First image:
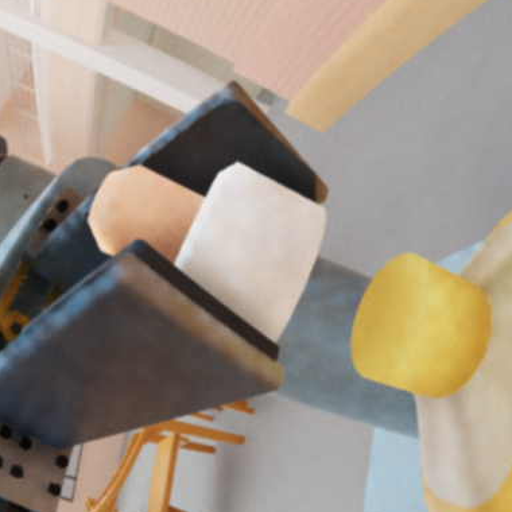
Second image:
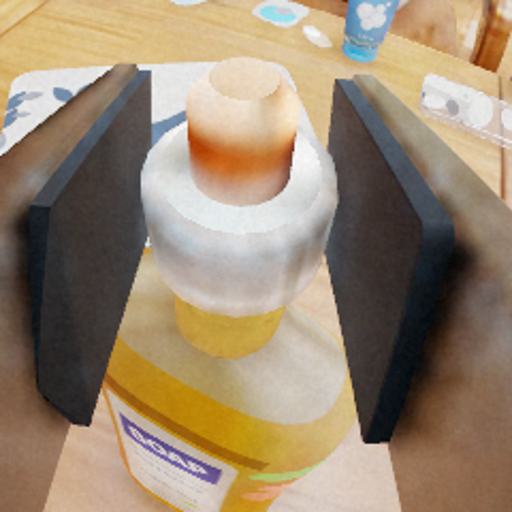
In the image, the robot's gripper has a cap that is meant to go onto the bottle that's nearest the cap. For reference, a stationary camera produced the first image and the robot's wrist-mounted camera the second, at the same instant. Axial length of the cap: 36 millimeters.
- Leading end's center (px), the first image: (282, 284)
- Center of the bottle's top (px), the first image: (386, 314)
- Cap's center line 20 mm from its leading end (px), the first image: (181, 237)
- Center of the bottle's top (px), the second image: (234, 275)
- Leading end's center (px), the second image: (237, 239)
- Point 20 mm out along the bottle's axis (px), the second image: (245, 216)
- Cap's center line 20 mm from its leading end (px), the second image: (240, 162)
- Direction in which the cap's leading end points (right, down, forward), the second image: [-0.02, 0.62, 0.79]
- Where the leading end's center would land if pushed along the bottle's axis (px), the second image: (227, 295)
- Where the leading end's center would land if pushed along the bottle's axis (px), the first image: (371, 320)
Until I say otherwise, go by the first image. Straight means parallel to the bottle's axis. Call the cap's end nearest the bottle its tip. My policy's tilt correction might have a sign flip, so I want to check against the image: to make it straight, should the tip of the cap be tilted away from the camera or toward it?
The tip should be tilted away from the camera.
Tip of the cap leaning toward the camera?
Yes
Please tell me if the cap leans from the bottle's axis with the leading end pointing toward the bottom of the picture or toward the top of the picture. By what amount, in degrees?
Down, 2°
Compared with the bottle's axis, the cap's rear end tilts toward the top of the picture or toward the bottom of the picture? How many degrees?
Up, 2°
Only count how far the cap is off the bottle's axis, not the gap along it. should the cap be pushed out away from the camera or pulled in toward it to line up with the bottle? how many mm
pulled in toward the camera, 4.9 mm
